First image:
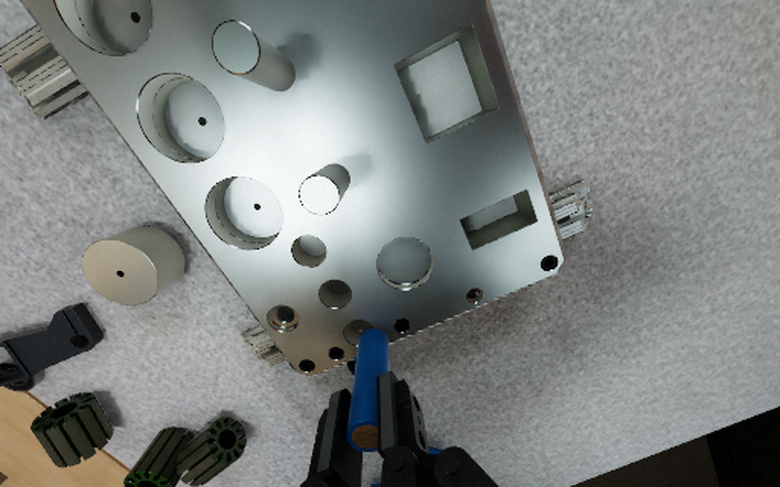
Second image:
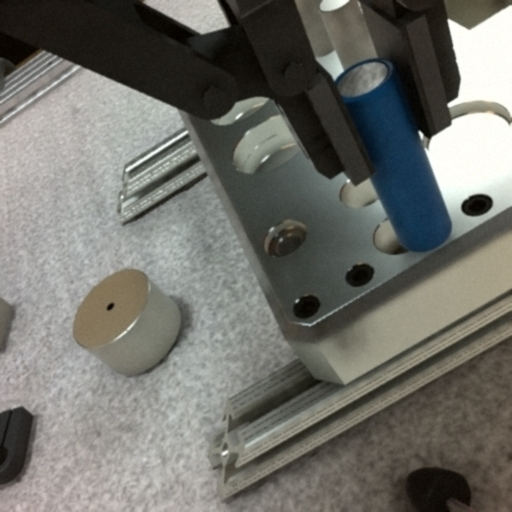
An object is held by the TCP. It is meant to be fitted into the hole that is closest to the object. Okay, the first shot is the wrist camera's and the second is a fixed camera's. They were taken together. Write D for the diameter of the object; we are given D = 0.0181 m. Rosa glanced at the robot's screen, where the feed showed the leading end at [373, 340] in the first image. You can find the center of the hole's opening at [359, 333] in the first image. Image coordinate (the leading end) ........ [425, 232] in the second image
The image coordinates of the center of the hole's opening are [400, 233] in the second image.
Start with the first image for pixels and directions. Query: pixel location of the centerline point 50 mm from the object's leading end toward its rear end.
[369, 409]

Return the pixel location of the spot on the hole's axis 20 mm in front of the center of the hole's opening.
[356, 355]

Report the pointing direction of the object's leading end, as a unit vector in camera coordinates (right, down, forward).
[-0.01, -0.34, 0.94]

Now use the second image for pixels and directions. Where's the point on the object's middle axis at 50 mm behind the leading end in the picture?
[377, 118]

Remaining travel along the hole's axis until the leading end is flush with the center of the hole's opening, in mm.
2 mm

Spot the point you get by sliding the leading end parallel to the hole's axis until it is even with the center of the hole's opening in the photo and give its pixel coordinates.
[426, 236]

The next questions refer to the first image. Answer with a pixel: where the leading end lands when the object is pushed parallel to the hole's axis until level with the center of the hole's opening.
[373, 338]

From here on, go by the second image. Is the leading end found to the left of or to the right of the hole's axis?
Right

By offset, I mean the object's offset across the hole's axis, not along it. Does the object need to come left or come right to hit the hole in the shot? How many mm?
Left, 8 mm

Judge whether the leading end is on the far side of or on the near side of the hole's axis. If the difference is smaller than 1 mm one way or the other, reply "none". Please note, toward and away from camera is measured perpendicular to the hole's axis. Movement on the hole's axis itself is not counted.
Near side

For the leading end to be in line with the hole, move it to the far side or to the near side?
Far side

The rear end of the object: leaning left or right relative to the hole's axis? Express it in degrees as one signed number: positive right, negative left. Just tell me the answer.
-1
